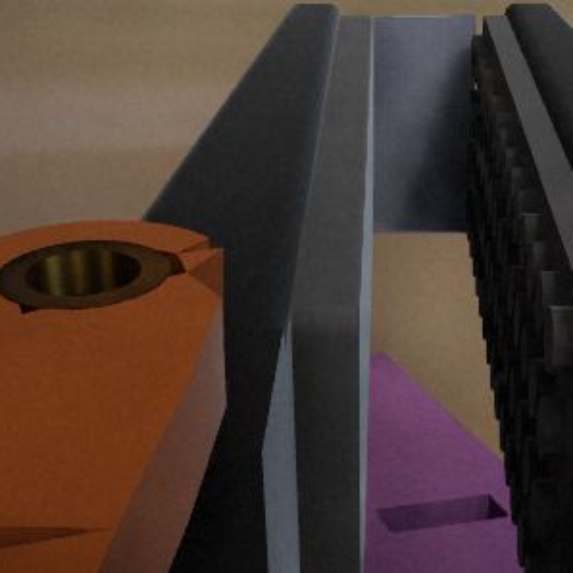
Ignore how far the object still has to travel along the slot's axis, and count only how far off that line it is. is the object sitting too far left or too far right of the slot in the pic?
too far left

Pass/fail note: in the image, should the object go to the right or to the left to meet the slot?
To the right

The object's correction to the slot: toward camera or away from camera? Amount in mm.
Away from camera, 1.5 mm.

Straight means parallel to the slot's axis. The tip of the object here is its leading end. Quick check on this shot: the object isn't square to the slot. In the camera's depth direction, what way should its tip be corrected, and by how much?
Away from the camera, 10°
